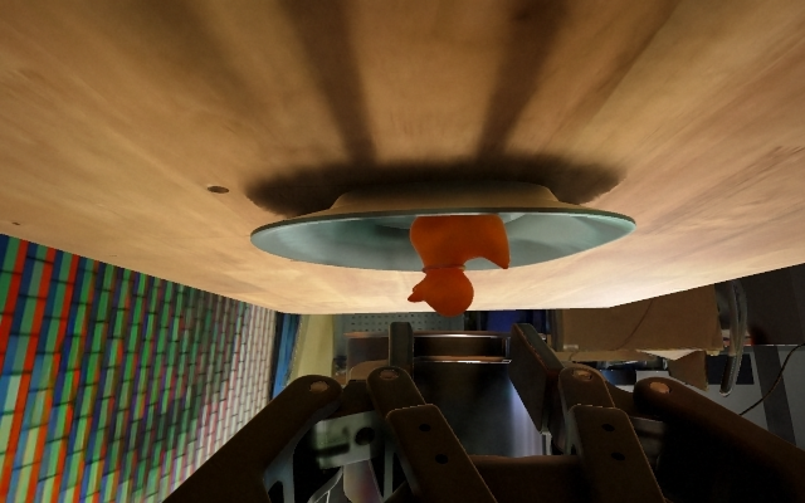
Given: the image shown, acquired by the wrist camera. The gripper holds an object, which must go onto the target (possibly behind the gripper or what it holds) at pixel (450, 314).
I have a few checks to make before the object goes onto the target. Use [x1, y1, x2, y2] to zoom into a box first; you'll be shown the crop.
[290, 193, 600, 503]
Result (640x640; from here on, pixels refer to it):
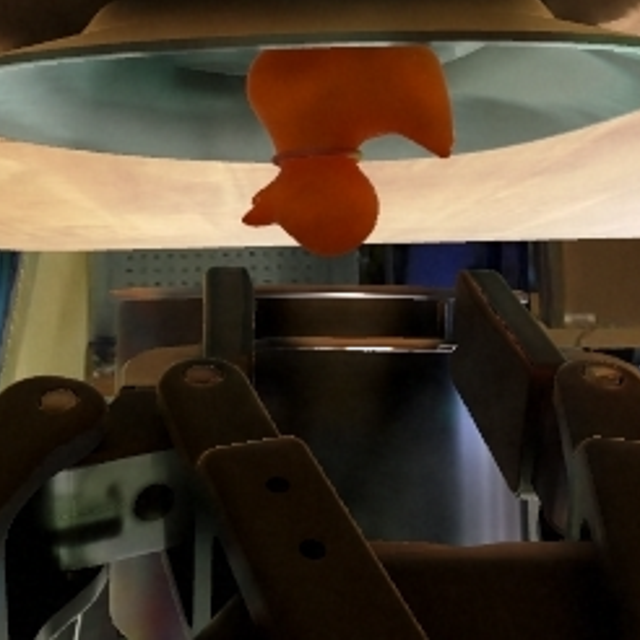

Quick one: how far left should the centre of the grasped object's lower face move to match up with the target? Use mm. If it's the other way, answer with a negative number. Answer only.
-4

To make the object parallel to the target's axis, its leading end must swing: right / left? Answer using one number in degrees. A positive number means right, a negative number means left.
-1.3

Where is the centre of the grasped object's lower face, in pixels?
(313, 293)

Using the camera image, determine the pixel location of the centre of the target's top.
(330, 250)

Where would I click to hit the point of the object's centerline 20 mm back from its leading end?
(315, 381)

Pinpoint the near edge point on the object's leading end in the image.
(310, 282)

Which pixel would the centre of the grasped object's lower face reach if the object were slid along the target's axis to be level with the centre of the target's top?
(312, 252)

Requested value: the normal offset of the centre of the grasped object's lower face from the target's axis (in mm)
5
